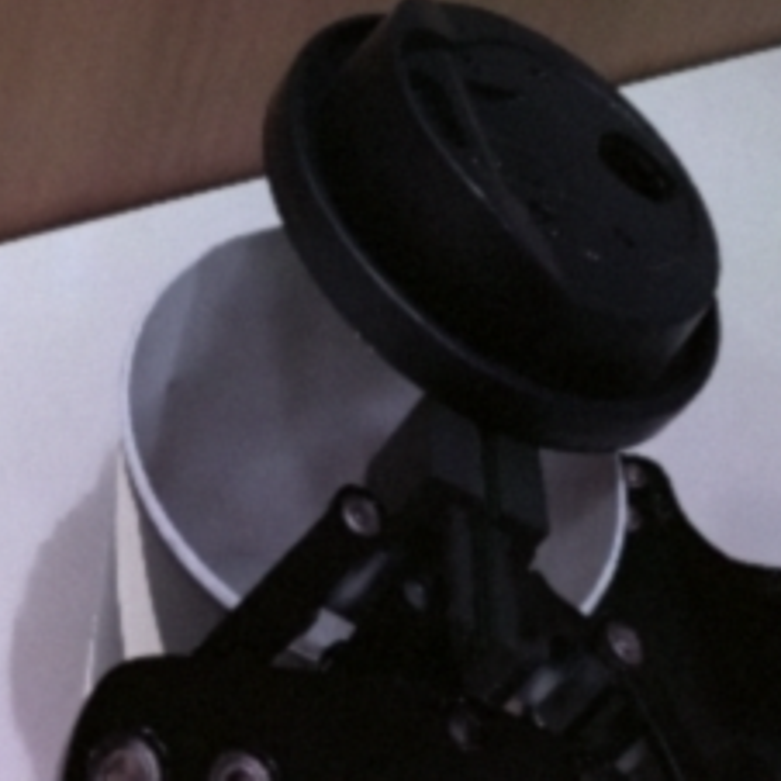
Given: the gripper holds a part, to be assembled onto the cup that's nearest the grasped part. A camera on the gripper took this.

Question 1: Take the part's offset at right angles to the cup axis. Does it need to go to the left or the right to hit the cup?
left
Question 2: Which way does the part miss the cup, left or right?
right
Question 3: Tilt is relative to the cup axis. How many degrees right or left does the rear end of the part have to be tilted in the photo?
12° left.
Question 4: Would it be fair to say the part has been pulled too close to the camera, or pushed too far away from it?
pushed
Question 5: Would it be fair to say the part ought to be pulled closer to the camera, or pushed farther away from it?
pulled
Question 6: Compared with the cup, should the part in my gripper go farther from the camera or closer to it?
It should go closer to the camera.
